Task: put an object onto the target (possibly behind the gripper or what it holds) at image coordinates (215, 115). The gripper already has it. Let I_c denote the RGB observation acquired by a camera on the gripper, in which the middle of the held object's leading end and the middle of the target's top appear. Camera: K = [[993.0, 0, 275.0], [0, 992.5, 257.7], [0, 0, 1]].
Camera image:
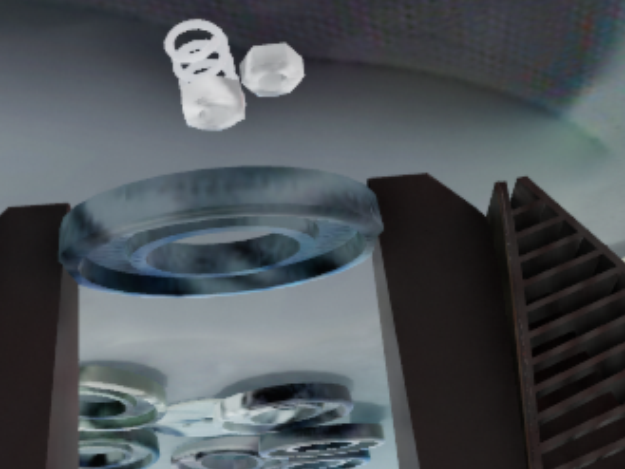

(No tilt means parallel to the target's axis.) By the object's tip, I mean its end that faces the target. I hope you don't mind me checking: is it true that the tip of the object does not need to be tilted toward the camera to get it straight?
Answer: Yes
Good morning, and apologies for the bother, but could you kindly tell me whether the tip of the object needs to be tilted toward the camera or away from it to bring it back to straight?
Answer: Away
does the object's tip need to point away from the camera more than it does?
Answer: yes
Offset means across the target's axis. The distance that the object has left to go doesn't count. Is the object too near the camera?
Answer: No
